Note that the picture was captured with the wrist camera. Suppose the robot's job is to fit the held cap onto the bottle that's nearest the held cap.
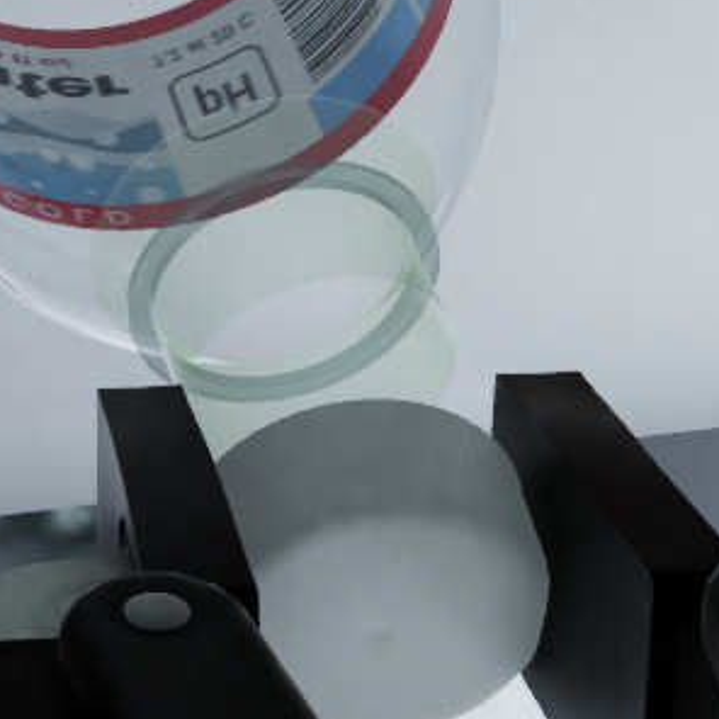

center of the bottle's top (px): [285, 293]
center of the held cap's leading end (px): [350, 528]
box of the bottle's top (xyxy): [128, 172, 442, 402]
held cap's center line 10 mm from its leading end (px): [375, 621]
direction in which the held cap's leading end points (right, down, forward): [-0.05, -0.59, 0.81]
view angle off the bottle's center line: 46 deg
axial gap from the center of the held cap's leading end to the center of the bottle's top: 25 mm
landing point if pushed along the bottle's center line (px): [270, 313]
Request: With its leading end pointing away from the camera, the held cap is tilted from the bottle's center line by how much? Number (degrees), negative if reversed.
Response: 7
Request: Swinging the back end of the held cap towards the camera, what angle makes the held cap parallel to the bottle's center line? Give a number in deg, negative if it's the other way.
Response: -7
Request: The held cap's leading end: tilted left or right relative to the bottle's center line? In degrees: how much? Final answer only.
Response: right, 4 deg
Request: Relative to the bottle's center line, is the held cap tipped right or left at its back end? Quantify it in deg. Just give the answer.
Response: left, 4 deg
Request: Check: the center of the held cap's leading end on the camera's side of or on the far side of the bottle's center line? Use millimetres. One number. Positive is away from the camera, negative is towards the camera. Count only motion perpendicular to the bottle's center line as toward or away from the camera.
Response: 2
